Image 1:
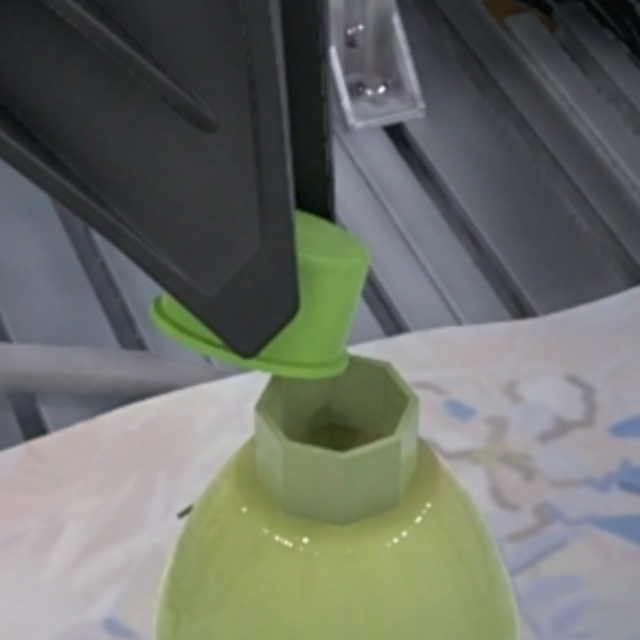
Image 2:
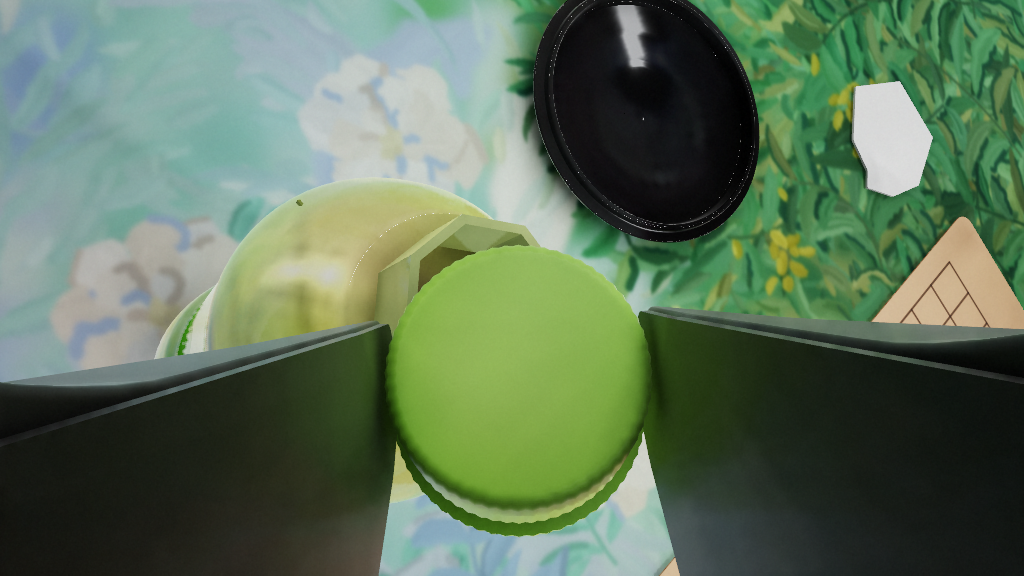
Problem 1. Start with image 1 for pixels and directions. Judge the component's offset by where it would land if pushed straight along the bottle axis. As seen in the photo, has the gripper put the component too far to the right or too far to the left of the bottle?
It has put it too far to the left.
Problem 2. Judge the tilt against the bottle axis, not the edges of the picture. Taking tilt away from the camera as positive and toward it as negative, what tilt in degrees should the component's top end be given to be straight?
-24°
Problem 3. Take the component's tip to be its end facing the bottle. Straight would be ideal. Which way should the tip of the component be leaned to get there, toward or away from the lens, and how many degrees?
Away from the lens, 24°
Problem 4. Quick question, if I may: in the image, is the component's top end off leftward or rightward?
It is off 16° rightward.
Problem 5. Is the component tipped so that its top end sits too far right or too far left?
right
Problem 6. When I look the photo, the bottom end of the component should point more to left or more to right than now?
right
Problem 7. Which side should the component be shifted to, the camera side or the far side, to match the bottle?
The camera side, 4.5 mm.
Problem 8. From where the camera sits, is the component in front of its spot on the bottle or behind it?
behind
